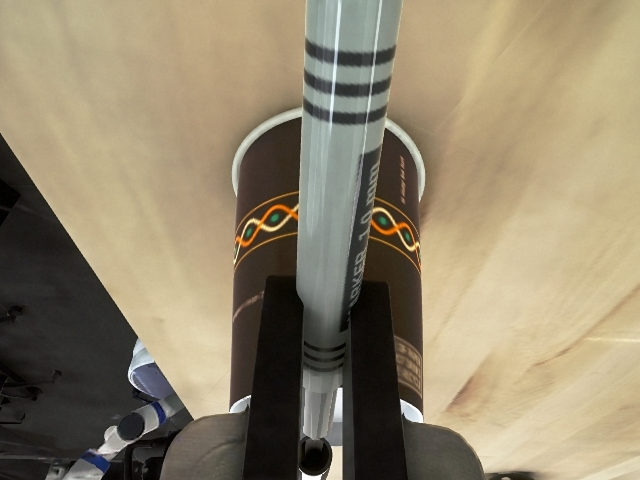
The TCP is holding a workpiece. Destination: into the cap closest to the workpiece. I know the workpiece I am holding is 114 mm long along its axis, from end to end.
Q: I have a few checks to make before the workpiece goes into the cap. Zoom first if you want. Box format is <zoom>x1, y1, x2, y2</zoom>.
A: <zoom>230, 310, 400, 480</zoom>
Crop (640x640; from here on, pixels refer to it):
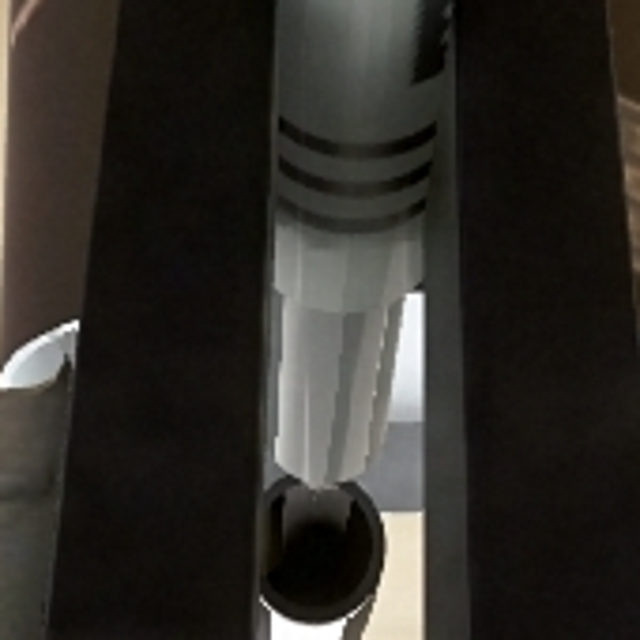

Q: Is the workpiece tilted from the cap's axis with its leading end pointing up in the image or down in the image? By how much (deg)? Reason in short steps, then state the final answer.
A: Leading end at (324, 422)
30 mm back along its center line: (344, 188)
If it were straight, that would be at (346, 261)
The difference has a component of 74.9 px up in the image
At about 16.33 px/mm, that's 74.9 / 16.33 = 4.6 mm
Its back end leans asin(4.6 / 30) = 9° that way, so its leading end points down in the image
Answer: down, 9°

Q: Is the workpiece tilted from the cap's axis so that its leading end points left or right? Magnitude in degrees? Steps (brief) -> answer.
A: Leading end at (324, 422)
30 mm back along its center line: (344, 188)
If it were straight, that would be at (346, 261)
The difference has a component of 0.8 px left
At about 16.94 px/mm, that's 0.8 / 16.94 = 0.0 mm
Its back end leans asin(0.0 / 30) = 0° that way
Answer: 0°

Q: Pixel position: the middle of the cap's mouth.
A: (314, 543)

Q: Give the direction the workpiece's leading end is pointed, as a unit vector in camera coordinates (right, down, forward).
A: [-0.05, 0.75, 0.66]

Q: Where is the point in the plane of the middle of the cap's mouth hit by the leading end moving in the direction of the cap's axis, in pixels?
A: (307, 545)
